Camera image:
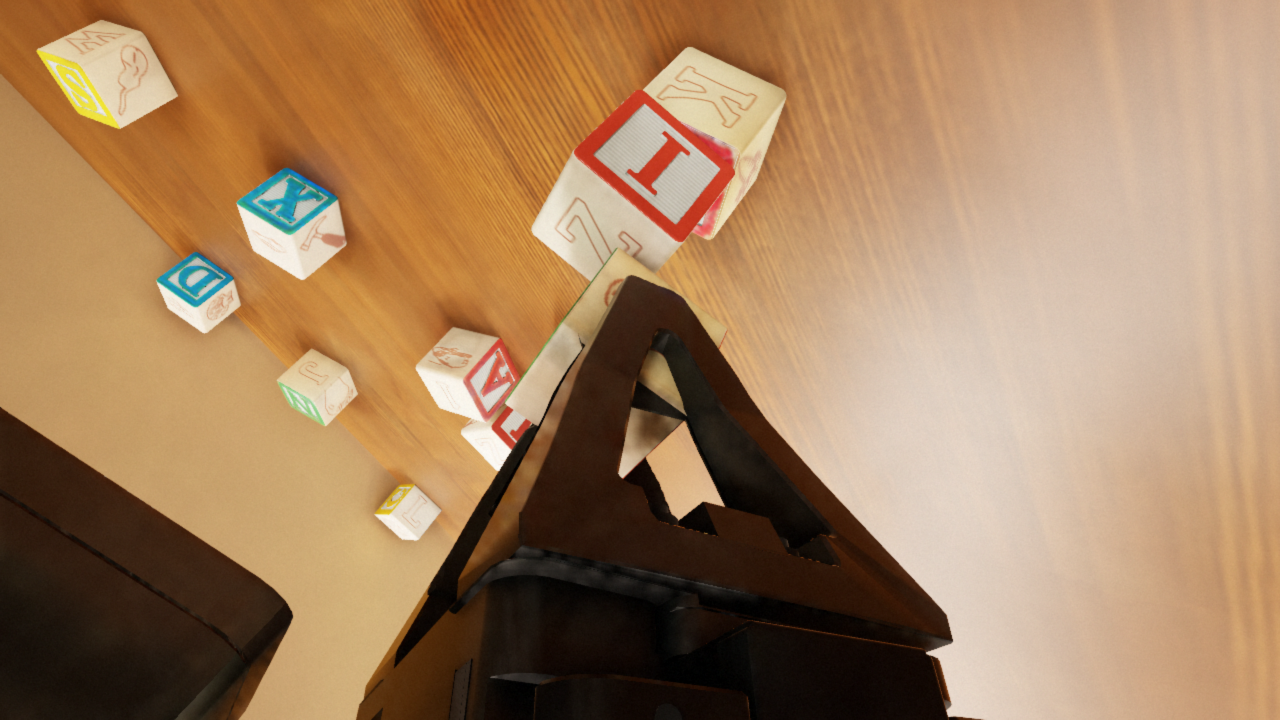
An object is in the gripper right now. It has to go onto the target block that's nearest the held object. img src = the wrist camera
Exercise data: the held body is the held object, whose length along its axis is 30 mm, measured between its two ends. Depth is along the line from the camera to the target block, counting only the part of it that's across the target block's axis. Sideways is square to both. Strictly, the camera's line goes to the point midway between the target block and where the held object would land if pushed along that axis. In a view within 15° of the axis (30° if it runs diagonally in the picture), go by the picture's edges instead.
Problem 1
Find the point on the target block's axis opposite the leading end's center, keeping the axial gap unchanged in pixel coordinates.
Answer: (585, 253)
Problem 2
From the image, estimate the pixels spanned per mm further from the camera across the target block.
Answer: 2.9
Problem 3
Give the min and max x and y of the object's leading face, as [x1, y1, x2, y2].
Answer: [560, 243, 730, 397]
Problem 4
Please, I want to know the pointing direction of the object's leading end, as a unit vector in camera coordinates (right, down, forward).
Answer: [0.33, -0.59, 0.74]
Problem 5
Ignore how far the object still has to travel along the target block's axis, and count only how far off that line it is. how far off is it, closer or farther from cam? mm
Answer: farther, 8 mm
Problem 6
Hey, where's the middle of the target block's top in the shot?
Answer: (599, 237)
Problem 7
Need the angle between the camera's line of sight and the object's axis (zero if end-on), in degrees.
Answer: 40°
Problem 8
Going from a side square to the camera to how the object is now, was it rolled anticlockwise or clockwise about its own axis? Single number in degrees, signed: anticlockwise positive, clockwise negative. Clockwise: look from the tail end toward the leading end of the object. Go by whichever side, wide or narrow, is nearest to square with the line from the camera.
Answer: -7
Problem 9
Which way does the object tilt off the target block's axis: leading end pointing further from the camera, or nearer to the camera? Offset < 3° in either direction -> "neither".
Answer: further
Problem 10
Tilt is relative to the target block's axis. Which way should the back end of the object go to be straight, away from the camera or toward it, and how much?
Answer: Away from the camera, 14 degrees.
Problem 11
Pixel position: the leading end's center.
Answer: (641, 325)
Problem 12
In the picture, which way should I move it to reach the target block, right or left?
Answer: left
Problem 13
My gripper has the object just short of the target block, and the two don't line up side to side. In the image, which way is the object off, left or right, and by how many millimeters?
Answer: Right, 20 mm
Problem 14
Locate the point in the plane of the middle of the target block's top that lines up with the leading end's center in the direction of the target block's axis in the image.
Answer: (653, 309)
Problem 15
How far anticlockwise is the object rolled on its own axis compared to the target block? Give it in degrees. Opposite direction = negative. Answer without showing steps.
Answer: 2
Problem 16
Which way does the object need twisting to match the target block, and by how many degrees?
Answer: Clockwise, 2°
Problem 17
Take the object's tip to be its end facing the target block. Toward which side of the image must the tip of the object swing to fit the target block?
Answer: Right
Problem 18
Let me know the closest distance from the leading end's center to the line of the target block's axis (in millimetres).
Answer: 21 mm
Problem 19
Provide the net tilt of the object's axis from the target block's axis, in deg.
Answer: 14°
